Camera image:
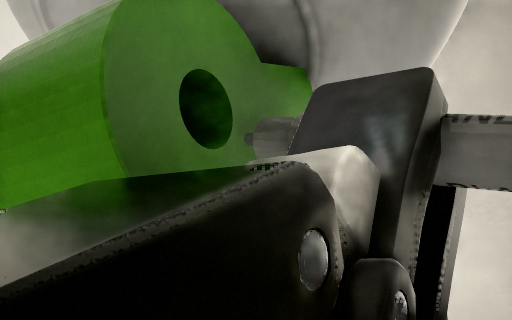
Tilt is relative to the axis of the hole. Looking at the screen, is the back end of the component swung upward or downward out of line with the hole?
downward
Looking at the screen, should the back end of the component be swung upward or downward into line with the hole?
upward
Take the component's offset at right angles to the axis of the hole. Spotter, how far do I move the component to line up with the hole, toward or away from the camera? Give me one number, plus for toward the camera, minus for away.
+6 mm
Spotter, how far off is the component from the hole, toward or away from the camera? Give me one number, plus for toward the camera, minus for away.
-6 mm
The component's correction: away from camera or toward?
Toward the camera.
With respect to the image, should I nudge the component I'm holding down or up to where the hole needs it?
up
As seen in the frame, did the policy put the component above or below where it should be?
Below
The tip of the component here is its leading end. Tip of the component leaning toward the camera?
No
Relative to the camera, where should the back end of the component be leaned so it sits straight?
Away from the camera
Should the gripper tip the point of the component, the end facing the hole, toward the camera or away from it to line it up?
Toward the camera
